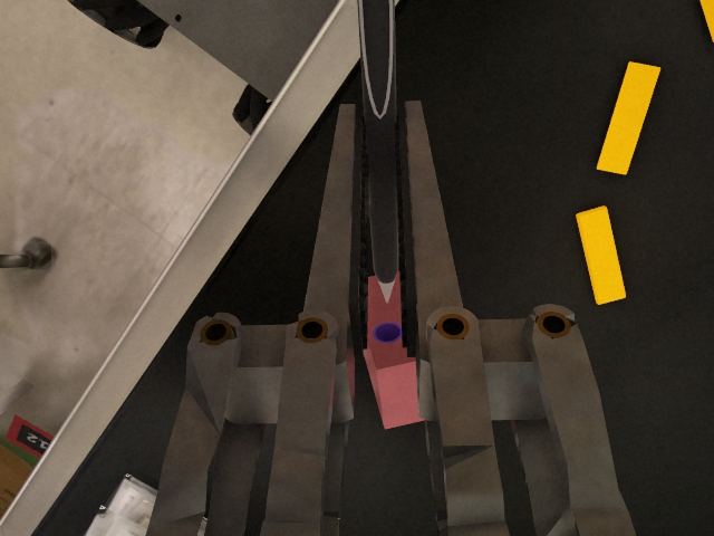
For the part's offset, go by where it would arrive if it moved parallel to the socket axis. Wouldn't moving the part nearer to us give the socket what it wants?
No
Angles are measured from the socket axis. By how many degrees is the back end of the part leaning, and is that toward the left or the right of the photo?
2.8°, toward the right.
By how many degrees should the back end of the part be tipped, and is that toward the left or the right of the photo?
2.8°, toward the left.
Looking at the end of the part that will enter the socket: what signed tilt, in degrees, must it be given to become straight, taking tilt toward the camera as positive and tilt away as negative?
11.2°
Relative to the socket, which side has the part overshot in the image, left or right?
Right
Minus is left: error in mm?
1.2 mm
